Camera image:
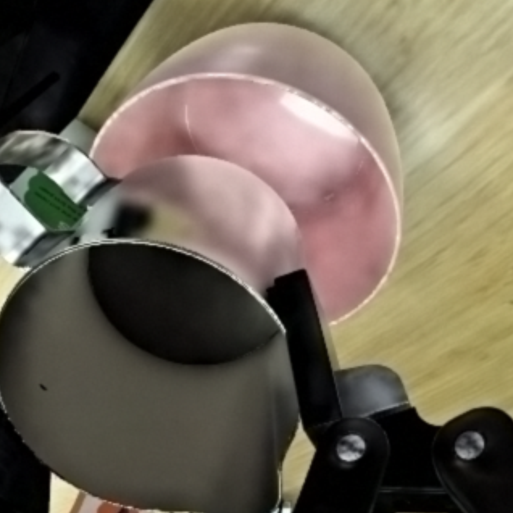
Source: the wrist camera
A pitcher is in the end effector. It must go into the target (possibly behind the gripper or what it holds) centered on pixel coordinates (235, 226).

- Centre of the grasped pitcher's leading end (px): (192, 267)
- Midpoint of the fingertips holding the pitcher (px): (149, 320)
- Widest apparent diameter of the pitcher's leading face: 223 px
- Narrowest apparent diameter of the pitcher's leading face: 208 px
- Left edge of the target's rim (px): (90, 166)
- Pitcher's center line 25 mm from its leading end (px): (181, 293)
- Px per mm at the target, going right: 2.6
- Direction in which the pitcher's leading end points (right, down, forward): [0.14, -0.21, 0.97]
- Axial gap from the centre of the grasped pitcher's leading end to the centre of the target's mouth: 29.8 mm
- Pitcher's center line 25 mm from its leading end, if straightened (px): (169, 318)
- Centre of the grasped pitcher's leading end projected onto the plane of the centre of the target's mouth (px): (215, 216)

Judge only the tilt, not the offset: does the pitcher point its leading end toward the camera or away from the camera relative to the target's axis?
Away

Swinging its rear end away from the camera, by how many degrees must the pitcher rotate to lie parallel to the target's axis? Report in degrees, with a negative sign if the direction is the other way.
+25

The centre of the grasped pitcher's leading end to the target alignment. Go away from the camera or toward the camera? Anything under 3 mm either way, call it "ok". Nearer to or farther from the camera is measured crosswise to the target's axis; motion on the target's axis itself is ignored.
ok

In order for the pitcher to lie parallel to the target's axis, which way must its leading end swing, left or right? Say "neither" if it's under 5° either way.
neither
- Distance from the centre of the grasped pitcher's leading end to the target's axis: 8.5 mm
